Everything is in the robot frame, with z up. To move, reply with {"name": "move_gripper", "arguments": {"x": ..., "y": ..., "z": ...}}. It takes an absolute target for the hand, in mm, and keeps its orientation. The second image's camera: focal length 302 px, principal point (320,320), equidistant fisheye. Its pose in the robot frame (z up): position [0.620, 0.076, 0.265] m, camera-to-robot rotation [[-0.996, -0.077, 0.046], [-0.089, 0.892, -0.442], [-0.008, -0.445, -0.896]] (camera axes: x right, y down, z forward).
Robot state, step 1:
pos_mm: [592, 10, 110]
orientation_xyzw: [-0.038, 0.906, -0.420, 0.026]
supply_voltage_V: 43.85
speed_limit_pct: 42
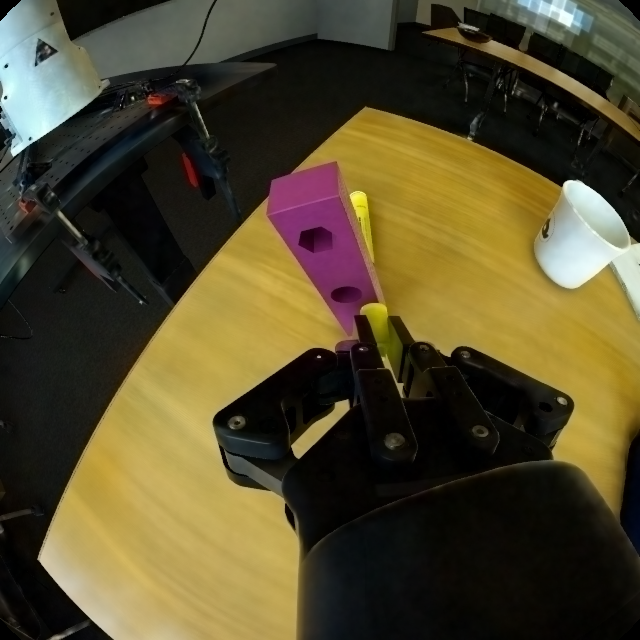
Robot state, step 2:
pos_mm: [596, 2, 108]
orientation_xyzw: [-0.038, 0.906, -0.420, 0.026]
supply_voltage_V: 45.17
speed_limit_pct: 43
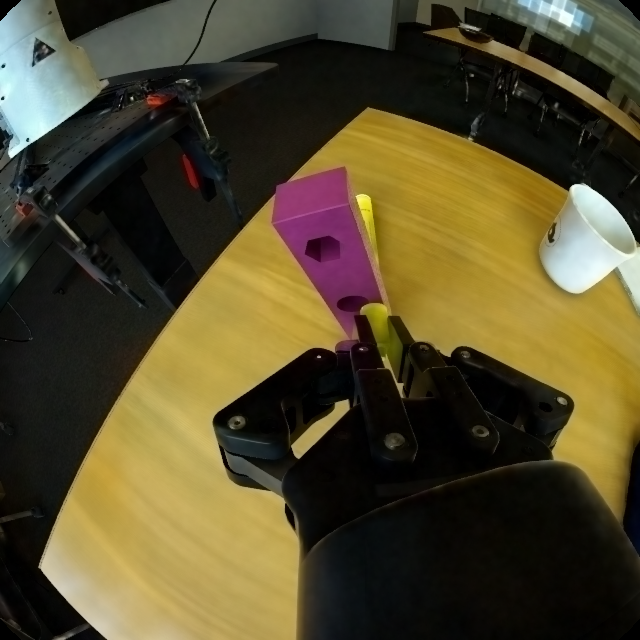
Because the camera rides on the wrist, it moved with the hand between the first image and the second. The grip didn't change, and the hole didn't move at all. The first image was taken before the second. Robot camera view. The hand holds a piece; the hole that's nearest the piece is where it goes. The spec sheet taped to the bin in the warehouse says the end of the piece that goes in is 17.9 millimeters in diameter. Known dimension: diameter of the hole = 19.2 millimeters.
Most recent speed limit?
43%
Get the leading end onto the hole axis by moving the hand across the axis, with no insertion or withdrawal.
{"name": "move_gripper", "arguments": {"x": 609, "y": 3, "z": 113}}
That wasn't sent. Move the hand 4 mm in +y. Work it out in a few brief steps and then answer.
Now at [596, 2, 108]
Move by [0, 4, 0]
x: 596 + 0 = 596
y: 2 + 4 = 6
z: 108 + 0 = 108
Final answer: {"name": "move_gripper", "arguments": {"x": 596, "y": 6, "z": 108}}
